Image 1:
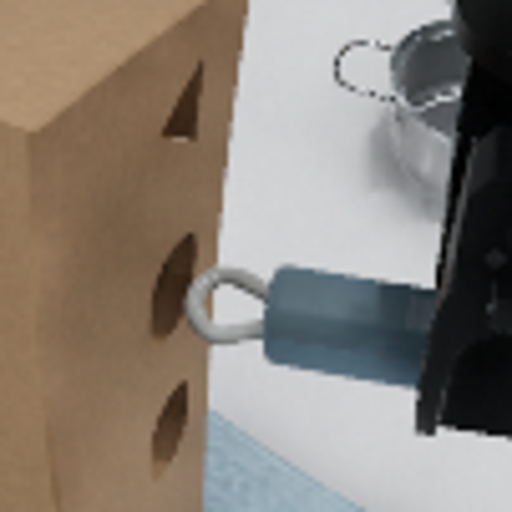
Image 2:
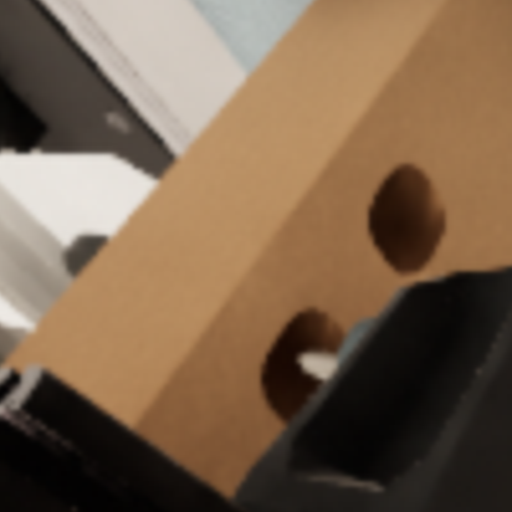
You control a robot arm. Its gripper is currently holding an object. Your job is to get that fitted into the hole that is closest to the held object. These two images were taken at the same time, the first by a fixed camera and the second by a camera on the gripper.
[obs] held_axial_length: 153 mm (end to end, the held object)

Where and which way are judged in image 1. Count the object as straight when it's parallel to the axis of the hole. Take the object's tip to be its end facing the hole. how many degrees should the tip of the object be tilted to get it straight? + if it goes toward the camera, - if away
-5°

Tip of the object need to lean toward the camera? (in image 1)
No

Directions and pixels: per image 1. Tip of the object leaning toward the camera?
Yes

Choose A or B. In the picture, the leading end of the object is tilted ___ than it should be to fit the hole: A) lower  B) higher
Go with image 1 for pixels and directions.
A
